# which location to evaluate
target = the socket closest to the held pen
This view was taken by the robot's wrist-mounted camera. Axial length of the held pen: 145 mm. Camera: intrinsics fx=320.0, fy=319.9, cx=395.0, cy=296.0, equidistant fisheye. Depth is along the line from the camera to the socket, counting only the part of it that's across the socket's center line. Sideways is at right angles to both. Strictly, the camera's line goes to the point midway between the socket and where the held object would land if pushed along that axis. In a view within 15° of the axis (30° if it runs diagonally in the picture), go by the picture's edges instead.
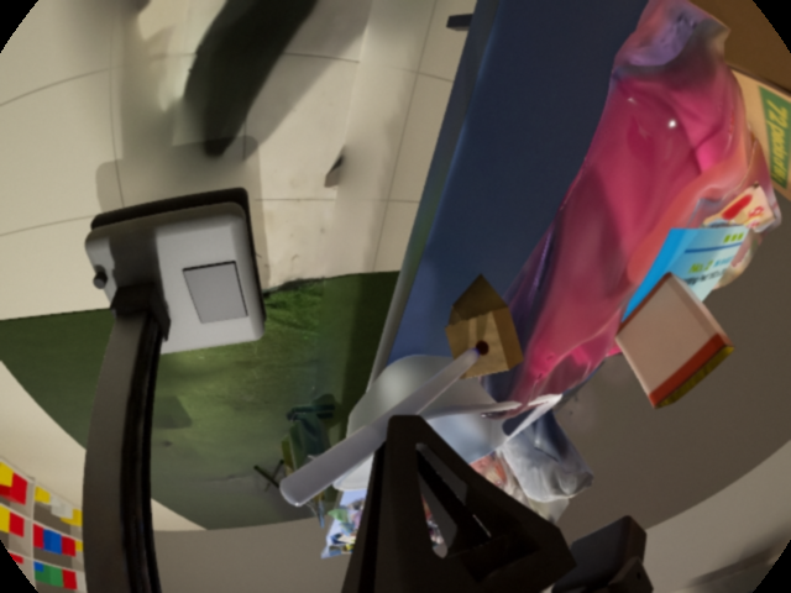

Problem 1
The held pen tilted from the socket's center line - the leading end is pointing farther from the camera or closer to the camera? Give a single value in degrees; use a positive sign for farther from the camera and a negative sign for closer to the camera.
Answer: +4.7
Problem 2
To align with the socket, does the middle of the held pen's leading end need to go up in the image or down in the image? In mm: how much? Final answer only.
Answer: 1 mm up
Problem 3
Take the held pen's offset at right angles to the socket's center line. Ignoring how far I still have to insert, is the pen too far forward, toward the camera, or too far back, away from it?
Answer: It's too far back.
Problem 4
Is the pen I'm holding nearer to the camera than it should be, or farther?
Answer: It's farther than it should be.
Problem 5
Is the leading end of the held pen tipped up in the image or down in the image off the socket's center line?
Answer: up
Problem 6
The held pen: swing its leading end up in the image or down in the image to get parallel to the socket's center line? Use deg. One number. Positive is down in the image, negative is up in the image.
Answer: +9.2
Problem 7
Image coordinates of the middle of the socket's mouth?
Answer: (482, 347)
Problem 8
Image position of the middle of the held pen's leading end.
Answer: (475, 352)
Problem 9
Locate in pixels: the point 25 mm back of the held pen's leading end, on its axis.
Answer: (458, 366)
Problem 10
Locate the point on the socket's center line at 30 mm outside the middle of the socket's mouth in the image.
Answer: (456, 358)
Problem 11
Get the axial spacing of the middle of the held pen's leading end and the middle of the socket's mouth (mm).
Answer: 2
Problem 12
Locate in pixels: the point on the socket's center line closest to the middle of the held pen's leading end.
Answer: (480, 348)
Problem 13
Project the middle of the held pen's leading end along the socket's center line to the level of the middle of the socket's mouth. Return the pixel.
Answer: (476, 351)
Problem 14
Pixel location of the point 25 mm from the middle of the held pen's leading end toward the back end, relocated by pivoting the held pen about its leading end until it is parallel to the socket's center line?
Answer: (453, 361)
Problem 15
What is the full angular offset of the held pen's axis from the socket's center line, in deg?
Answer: 10.3
